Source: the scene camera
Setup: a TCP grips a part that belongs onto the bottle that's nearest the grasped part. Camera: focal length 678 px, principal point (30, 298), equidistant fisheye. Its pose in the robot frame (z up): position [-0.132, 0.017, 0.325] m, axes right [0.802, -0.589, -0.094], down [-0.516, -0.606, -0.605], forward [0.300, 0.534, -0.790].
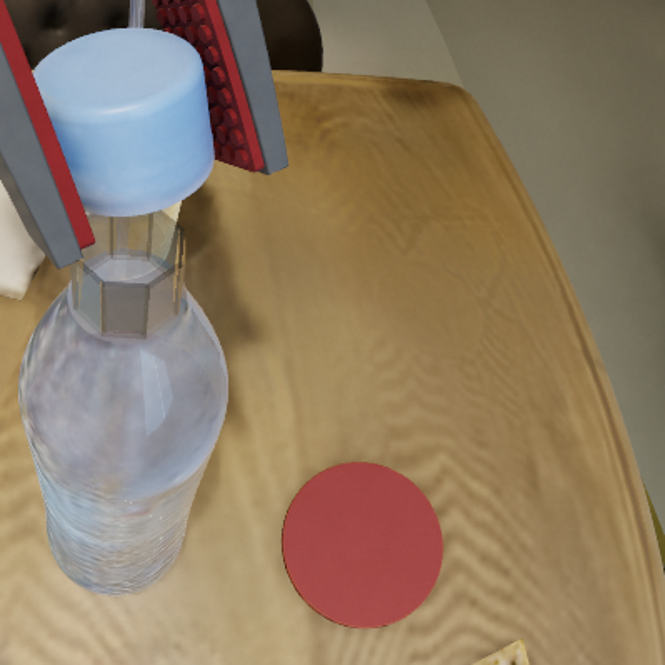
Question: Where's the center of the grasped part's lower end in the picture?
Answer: (132, 164)

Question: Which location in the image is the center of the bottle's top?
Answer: (128, 242)

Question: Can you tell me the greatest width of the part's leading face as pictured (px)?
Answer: 164 px

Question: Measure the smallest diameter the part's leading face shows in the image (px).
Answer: 100 px

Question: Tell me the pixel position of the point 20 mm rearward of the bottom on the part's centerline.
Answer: (114, 75)

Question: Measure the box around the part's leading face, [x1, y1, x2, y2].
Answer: [51, 118, 214, 220]

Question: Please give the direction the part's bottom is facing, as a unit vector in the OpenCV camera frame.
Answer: [0.24, 0.65, 0.72]

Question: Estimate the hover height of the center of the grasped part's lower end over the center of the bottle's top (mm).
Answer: 23 mm

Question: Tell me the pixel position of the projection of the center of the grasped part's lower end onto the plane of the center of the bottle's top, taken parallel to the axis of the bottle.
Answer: (130, 242)

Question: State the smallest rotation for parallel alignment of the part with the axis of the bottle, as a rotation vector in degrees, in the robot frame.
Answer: [9, 4, 0]

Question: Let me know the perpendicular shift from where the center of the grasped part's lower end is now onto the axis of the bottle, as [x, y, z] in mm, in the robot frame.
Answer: [-0.3, 0.2, 0.0]

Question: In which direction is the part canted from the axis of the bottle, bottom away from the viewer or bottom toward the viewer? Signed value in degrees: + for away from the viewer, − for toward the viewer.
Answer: -4

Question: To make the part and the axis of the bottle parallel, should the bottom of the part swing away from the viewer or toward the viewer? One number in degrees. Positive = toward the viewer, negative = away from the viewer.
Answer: -4

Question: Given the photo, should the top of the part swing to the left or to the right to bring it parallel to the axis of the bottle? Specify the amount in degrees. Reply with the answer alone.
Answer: Right, 9°

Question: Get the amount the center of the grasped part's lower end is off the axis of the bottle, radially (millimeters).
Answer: 0 mm
